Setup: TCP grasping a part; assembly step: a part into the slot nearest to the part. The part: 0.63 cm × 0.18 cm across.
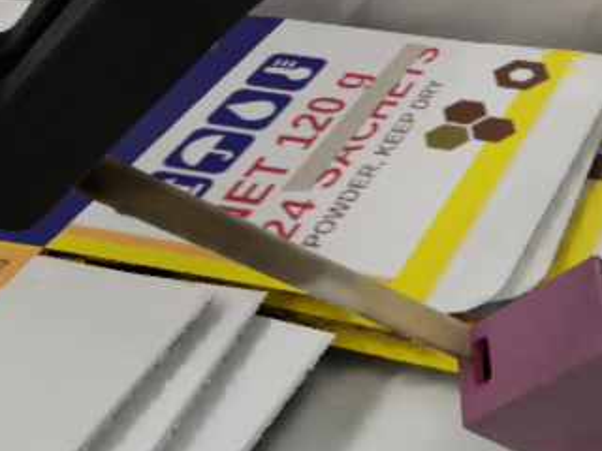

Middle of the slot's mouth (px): (481, 361)
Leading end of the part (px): (466, 343)
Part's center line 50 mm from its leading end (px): (109, 181)

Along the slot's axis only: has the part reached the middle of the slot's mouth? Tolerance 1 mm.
Yes
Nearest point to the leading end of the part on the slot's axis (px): (478, 359)
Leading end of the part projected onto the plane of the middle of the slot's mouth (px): (469, 345)

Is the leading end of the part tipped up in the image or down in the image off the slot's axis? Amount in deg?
Up, 4 degrees

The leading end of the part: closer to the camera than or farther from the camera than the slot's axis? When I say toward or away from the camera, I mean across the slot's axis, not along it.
Farther

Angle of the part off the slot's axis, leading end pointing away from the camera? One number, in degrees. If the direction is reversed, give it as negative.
-5

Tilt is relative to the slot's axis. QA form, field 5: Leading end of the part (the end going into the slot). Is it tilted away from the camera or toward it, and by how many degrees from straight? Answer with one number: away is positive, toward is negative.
-5°
